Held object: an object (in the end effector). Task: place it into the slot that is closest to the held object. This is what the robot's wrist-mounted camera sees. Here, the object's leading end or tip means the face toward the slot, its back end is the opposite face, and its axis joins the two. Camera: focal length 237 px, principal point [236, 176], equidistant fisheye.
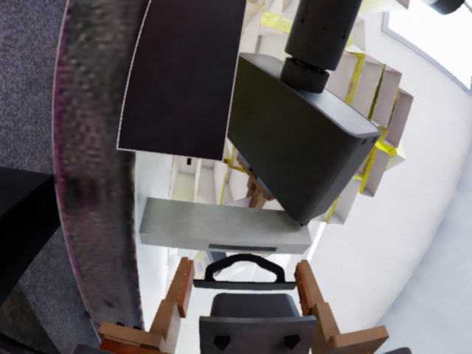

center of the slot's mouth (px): [244, 248]
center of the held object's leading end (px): [245, 254]
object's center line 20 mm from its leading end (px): [245, 280]
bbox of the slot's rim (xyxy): [208, 243, 278, 251]
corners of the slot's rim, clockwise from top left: [209, 243], [278, 247], [275, 251], [208, 248]
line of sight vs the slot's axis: 62°
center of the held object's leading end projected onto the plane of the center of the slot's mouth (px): [243, 232]

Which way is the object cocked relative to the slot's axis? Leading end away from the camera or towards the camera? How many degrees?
away, 8°

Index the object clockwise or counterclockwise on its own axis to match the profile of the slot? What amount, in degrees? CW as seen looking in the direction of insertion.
clockwise, 11°

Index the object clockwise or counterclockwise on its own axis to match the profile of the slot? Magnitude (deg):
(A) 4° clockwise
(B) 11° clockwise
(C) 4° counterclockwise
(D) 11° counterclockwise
B

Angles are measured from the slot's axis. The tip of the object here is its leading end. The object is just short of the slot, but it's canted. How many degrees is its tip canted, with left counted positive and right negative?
-4°

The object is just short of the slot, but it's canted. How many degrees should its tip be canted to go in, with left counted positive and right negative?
+4°

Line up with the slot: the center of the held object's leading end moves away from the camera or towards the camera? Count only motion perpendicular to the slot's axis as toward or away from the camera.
away

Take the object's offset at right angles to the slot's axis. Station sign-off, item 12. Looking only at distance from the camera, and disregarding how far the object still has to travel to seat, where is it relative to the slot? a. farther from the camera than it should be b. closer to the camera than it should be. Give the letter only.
b
